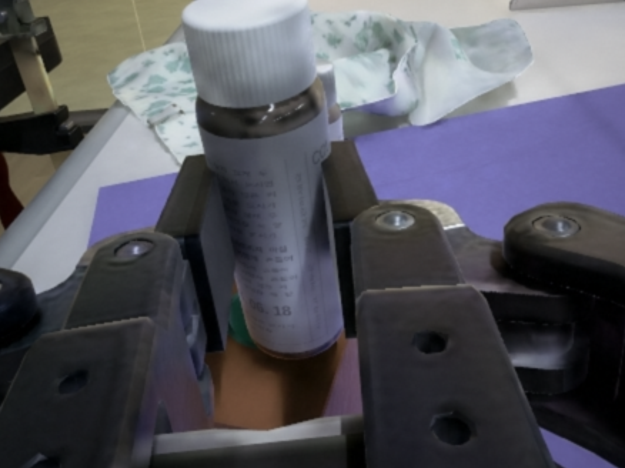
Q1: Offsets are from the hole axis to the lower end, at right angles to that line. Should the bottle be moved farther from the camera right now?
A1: Yes
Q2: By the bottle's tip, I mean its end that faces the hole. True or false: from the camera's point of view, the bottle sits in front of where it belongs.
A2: True
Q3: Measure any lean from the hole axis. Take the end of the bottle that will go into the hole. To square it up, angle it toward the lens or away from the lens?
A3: Toward the lens
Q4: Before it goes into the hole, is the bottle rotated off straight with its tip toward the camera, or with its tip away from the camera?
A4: It's rotated with its tip away from the camera.
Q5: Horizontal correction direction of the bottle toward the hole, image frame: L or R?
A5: L
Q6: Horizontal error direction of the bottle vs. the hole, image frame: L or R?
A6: R
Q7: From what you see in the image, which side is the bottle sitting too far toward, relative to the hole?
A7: The right
